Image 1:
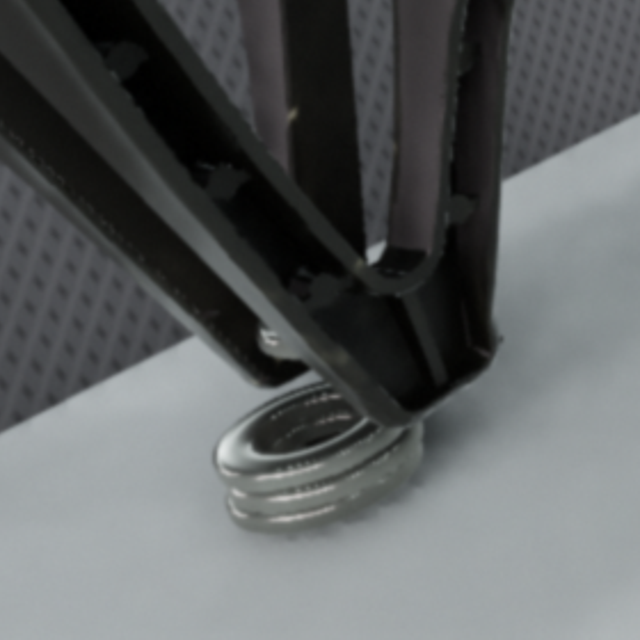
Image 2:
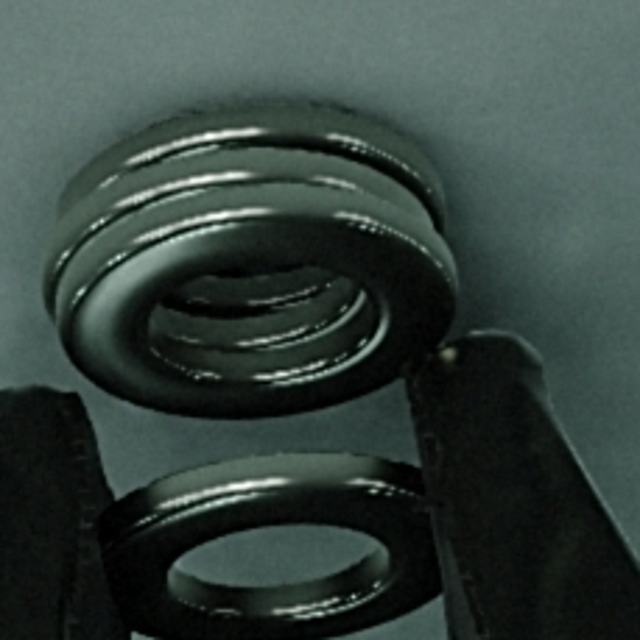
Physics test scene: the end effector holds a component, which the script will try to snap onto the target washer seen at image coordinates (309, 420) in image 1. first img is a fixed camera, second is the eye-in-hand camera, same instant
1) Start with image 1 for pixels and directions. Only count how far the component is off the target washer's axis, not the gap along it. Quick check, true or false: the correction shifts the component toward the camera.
True
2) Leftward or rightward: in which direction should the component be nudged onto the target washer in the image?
Leftward
